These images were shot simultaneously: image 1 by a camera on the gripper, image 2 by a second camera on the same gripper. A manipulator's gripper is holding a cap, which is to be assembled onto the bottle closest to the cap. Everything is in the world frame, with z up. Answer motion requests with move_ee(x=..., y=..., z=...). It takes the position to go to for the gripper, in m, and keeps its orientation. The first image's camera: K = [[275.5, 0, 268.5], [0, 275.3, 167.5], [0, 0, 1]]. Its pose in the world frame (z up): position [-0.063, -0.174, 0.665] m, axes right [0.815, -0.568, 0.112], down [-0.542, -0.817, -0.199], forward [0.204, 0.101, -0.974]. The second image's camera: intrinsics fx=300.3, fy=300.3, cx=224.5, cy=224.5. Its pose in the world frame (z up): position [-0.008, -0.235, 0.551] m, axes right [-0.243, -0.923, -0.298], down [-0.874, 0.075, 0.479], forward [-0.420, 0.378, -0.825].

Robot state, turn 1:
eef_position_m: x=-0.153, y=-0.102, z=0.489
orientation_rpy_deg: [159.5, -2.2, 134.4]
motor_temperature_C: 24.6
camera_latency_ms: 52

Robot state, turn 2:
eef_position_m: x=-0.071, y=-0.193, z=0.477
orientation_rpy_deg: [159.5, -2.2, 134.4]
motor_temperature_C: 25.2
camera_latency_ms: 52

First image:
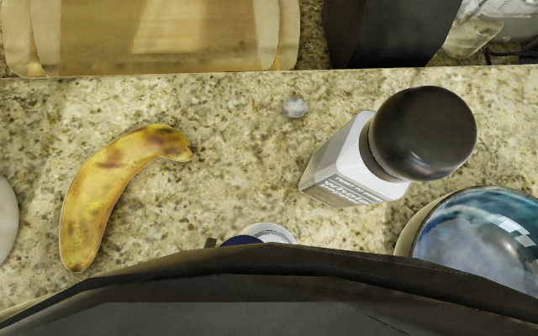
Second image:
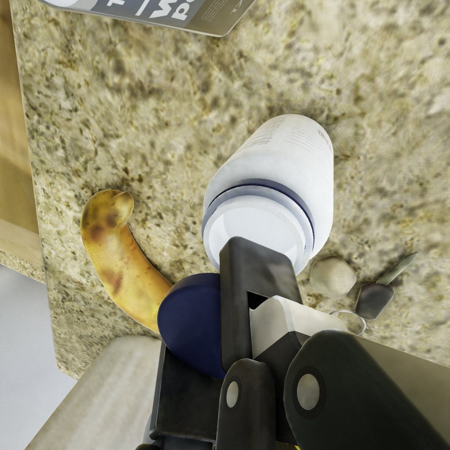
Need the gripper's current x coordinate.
-0.071 m
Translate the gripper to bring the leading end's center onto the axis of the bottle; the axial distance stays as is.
move_ee(x=-0.054, y=-0.202, z=0.477)
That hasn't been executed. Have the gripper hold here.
move_ee(x=-0.071, y=-0.193, z=0.477)
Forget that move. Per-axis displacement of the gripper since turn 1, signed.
x=0.082, y=-0.091, z=-0.012
